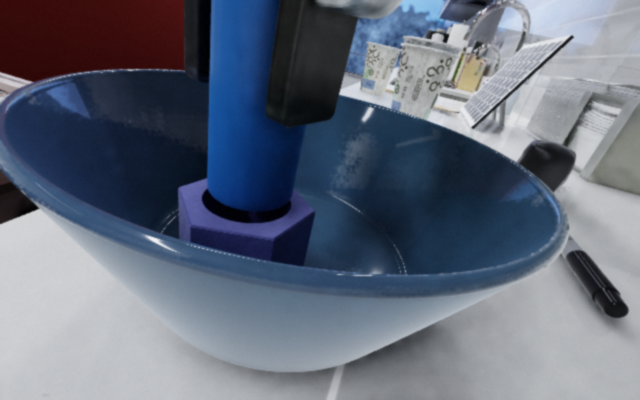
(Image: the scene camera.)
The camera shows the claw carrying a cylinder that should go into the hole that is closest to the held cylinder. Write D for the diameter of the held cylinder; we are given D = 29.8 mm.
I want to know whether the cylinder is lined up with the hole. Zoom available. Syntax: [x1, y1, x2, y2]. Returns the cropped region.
[90, 0, 470, 380]
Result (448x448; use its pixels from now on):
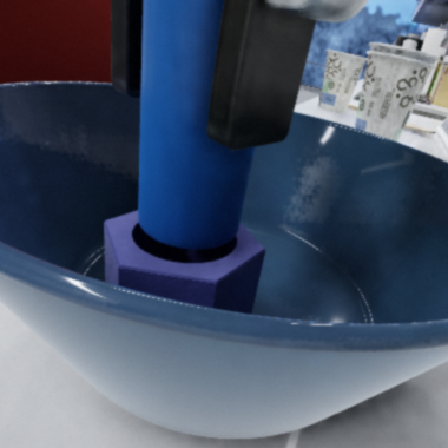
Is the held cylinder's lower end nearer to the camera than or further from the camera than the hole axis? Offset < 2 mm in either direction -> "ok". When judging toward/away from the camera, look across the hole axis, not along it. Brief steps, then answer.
Lower end at x=190, y=221, hole at x=186, y=234
Gap along the axis ≈ 2.7 mm
Pushed straight in, it lands at x=189, y=228
Its miss has a component of 6.1 px further from the camera
Scale that way ≈ 1.58 px/mm
Offset = 6.1 / 1.58 = 3.9 mm
So: further
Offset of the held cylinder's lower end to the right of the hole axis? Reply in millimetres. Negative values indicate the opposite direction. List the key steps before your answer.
Lower end at x=190, y=221, hole at x=186, y=234
Gap along the axis ≈ 2.7 mm
Pushed straight in, it lands at x=189, y=228
Its miss has a component of 2.2 px to the right
Scale that way ≈ 3.38 px/mm
Offset = 2.2 / 3.38 = 0.7 mm
So: 0.7
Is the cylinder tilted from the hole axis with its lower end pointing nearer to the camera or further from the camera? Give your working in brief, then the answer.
If it were straight, the cylinder would be seen about 63° from end-on
It's seen about 58° from end-on
Its top leans 63 - 58 = 5° nearer to the camera, so its lower end points further from the camera
So: further
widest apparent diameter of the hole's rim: 106 px
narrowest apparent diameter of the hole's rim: 50 px
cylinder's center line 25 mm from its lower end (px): x=199, y=142
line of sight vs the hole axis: 61°
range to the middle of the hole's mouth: 11.0 cm
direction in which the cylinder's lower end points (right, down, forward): [-0.21, 0.82, 0.53]
